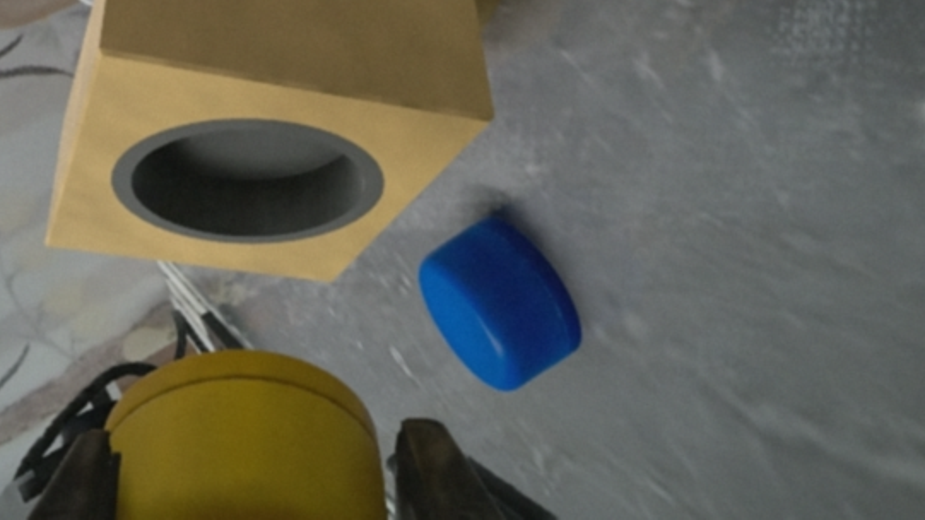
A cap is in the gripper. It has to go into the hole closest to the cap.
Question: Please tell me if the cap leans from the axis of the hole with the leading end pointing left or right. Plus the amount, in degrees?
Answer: Left, 1 degree
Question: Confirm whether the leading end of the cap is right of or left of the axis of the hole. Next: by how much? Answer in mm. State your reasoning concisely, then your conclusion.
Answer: Leading end at (240, 450), hole at (247, 188)
Gap along the axis ≈ 36.7 mm
Pushed straight in, it lands at (244, 155)
Its miss has a component of 3.0 px left
Scale that way ≈ 7.2 px/mm
Offset = 3.0 / 7.2 = 0.4 mm
So: Left, 0.4 mm
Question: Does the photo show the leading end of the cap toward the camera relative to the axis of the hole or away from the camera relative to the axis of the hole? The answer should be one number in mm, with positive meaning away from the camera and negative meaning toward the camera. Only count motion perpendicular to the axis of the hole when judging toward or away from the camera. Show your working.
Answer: Leading end at (240, 450), hole at (247, 188)
Gap along the axis ≈ 36.7 mm
Pushed straight in, it lands at (244, 155)
Its miss has a component of 33.0 px toward the camera
Scale that way ≈ 3.38 px/mm
Offset = 33.0 / 3.38 = 9.8 mm
So: -9.8
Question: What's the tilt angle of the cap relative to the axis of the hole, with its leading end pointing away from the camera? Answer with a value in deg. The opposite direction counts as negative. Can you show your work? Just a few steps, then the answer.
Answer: If it were straight, the cap would be seen about 78° from end-on
It's seen about 51° from end-on
Its tail end leans 78 - 51 = 27° toward the camera, so its leading end points away from the camera
So: 27
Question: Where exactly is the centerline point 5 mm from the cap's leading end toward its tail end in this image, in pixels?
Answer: (240, 490)
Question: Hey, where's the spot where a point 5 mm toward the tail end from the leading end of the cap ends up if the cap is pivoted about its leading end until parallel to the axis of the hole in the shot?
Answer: (239, 500)
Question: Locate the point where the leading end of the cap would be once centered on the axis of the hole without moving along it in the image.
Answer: (243, 468)
